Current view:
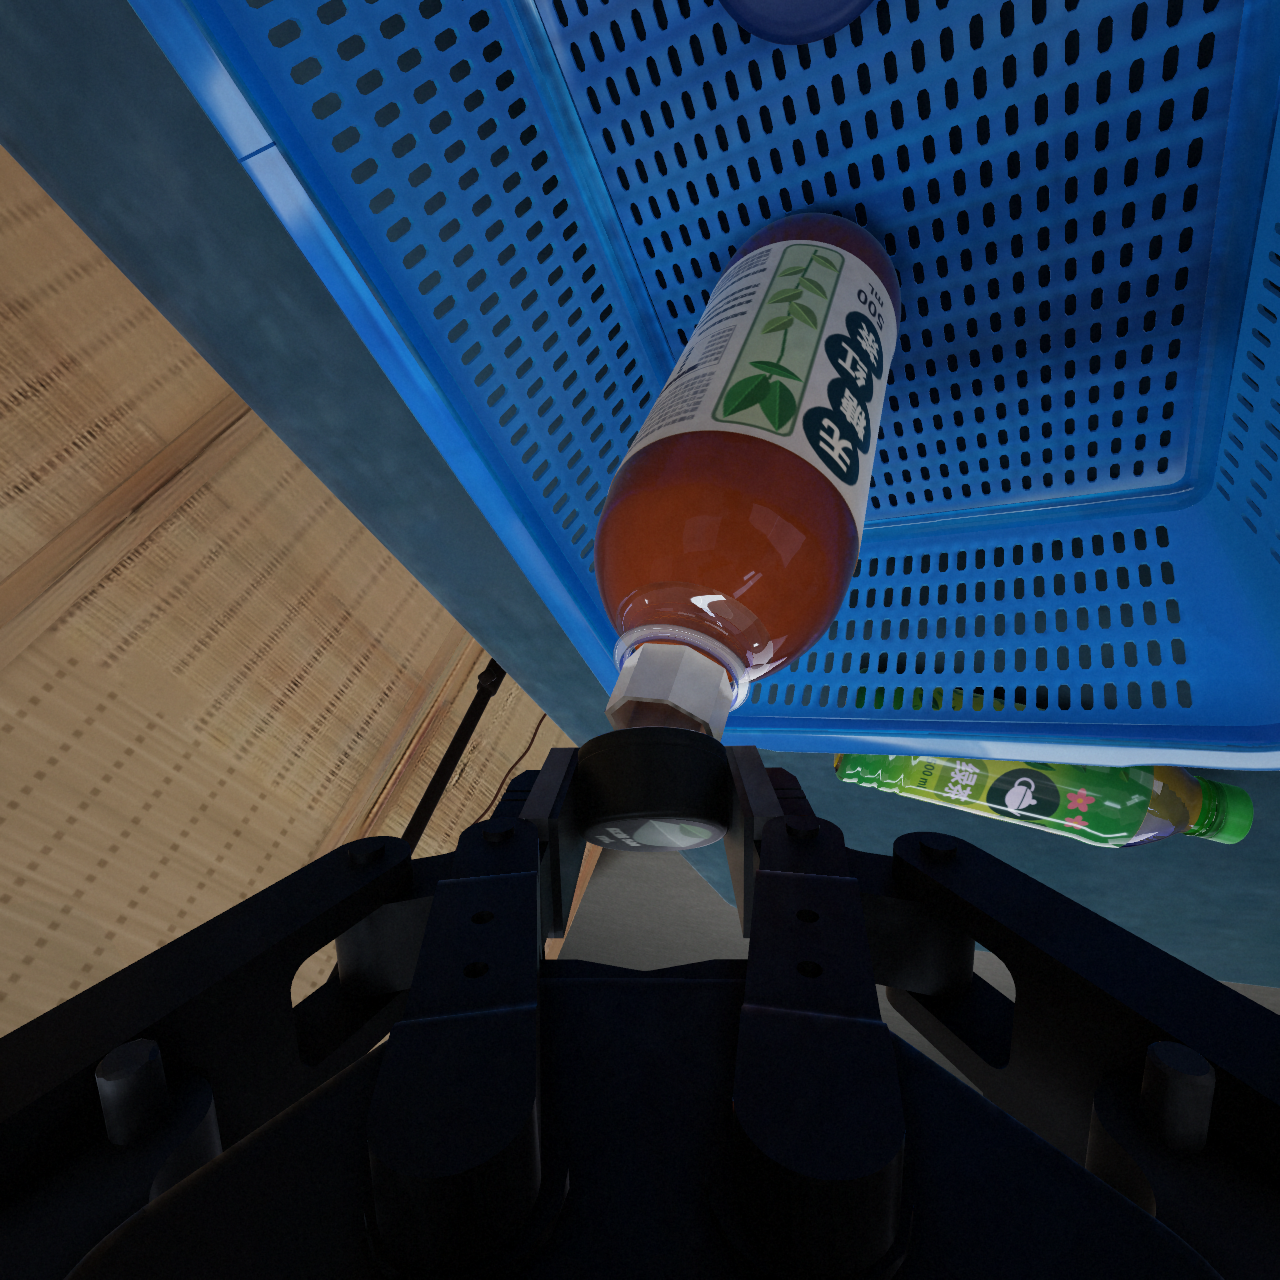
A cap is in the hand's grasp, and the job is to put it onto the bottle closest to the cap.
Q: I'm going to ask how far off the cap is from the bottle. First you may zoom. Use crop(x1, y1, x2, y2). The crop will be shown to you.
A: crop(490, 560, 760, 830)
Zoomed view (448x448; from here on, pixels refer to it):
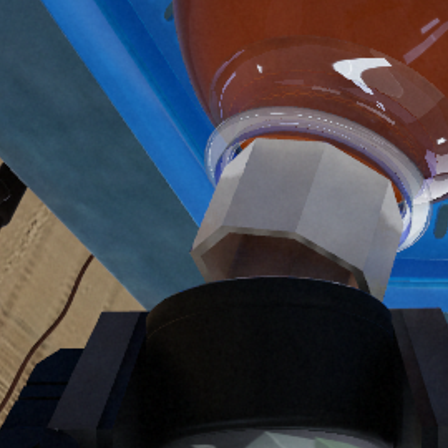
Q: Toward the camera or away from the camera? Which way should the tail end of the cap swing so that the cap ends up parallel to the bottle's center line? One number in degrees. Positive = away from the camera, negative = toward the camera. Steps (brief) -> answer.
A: If it were straight, the cap would be seen about 63° from end-on
It's seen about 70° from end-on
Its tail end leans 70 - 63 = 7° away from the camera, so its leading end points toward the camera
Answer: -7
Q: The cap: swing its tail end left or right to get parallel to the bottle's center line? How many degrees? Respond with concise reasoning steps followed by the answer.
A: Leading end at (268, 321)
10 mm back along its center line: (270, 399)
If it were straight, that would be at (244, 391)
The difference has a component of 27.2 px right
At about 8.33 px/mm, that's 27.2 / 8.33 = 3.3 mm
Its tail end leans asin(3.3 / 10) = 19° that way, so its leading end points left
Answer: left, 19 deg
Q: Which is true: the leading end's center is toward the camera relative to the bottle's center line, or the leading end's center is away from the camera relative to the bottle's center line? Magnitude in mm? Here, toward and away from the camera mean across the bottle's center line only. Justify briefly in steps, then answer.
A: Leading end at (268, 321), bottle at (283, 283)
Gap along the axis ≈ 5.7 mm
Pushed straight on, it lands at (282, 283)
Its miss has a component of 0.0 px toward the camera
Scale that way ≈ 3.84 px/mm
Offset = 0.0 / 3.84 = 0.0 mm
Answer: 0.0 mm
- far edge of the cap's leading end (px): (251, 360)
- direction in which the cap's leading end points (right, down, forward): [-0.01, -0.87, 0.49]
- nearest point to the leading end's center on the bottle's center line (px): (270, 321)
